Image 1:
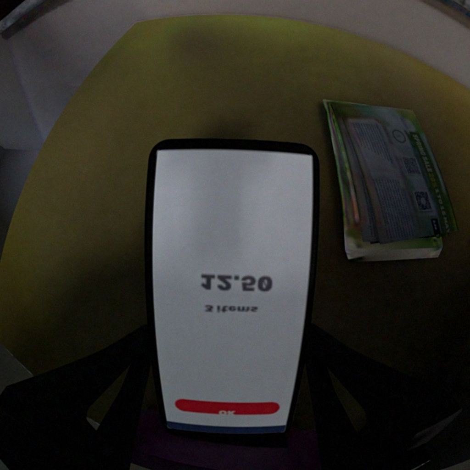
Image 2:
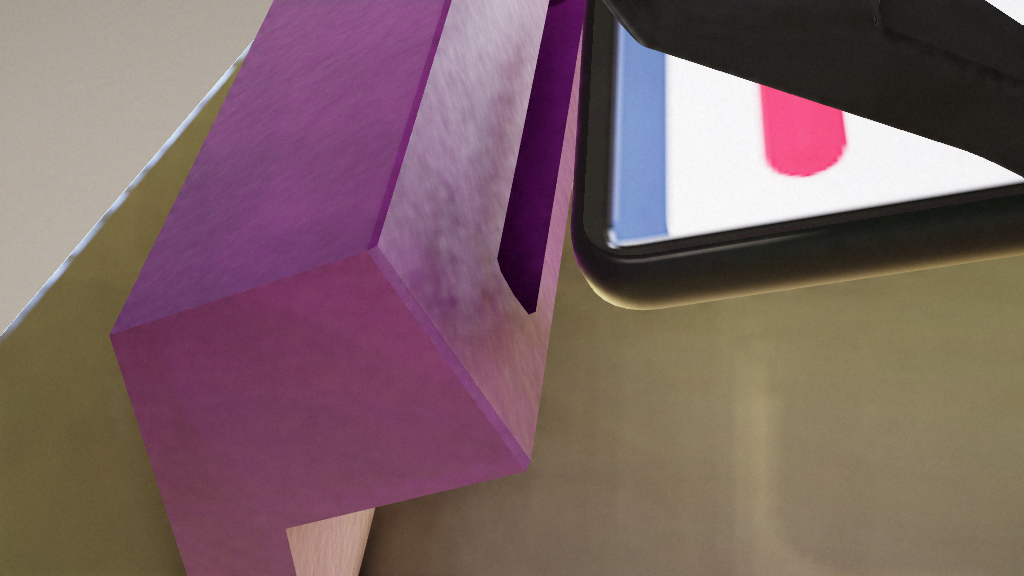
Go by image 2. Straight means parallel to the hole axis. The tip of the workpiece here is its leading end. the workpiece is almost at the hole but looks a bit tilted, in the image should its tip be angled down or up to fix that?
its tip should be angled down.
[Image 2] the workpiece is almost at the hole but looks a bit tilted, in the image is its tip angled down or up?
its tip is angled up.
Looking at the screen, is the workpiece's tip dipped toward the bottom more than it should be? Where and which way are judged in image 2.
No
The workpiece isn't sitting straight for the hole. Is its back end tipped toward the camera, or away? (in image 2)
Away
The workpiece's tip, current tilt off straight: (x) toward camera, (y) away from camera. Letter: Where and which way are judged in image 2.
x
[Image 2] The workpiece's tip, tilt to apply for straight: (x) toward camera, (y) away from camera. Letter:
y
